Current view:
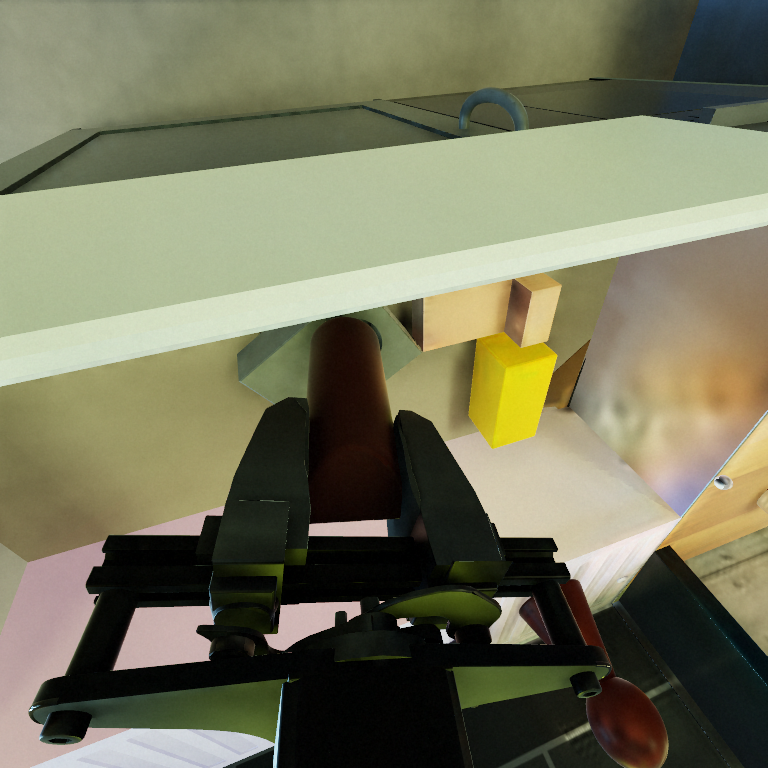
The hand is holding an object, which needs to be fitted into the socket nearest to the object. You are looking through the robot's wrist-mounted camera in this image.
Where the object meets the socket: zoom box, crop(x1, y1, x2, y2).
crop(200, 220, 610, 630)
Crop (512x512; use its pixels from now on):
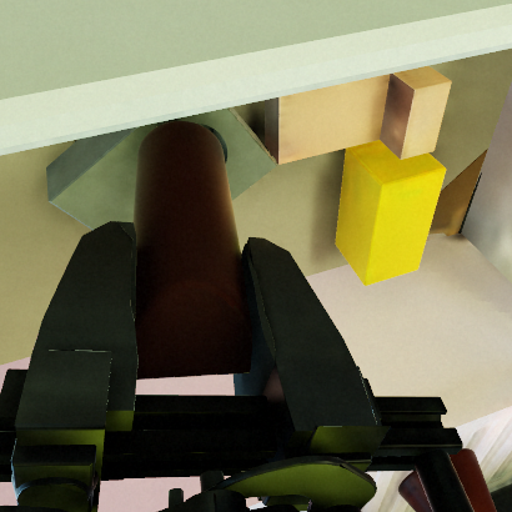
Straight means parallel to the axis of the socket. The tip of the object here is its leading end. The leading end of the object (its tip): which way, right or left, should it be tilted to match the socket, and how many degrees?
Left, 11.4°
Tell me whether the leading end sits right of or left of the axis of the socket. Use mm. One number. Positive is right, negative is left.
-1.4
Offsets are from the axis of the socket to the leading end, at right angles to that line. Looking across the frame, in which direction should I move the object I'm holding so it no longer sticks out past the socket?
To the right.
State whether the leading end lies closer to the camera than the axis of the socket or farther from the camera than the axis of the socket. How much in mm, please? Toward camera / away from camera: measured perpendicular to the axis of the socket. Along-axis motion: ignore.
6.6 mm closer
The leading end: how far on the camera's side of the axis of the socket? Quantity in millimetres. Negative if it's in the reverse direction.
6.6
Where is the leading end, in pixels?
(180, 157)
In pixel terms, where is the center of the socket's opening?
(187, 160)
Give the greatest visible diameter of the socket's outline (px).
85
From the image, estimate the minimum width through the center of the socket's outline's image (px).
69
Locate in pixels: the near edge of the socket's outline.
(172, 127)
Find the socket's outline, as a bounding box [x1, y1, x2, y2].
[144, 122, 227, 195]
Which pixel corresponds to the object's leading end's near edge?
(165, 122)
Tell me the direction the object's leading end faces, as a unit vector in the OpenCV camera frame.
[-0.11, -0.64, 0.76]
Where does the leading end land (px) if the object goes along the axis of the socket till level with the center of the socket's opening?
(176, 147)
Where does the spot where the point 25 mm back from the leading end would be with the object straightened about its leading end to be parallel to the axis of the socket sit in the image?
(202, 205)
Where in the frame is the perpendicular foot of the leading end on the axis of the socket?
(191, 170)
